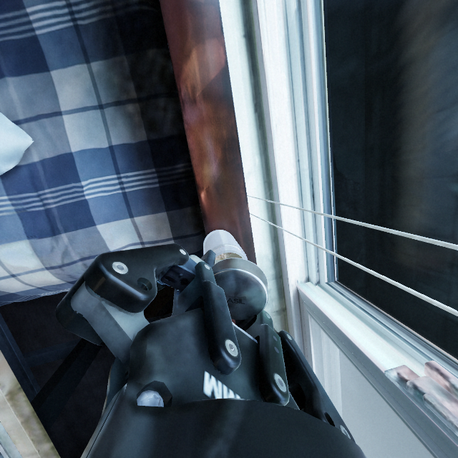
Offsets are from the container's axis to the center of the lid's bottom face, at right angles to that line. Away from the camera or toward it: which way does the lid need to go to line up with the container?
away

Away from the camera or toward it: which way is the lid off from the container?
toward

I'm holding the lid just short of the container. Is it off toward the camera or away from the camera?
It's off toward the camera.

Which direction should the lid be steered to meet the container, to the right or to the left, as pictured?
It should be steered to the left.

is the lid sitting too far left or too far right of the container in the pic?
too far right

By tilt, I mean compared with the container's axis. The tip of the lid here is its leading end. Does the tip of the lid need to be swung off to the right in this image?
No.

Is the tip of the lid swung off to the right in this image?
Yes.

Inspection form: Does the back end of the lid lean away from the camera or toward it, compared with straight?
The back end leans 8° away from the camera.

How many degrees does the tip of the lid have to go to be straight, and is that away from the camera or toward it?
8°, away from the camera
